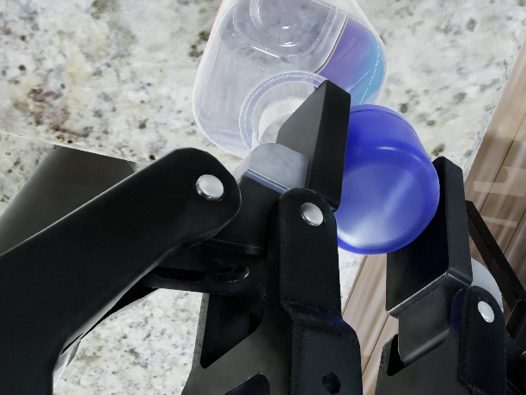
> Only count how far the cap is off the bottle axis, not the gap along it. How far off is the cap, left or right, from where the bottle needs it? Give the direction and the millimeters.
16.1 mm right
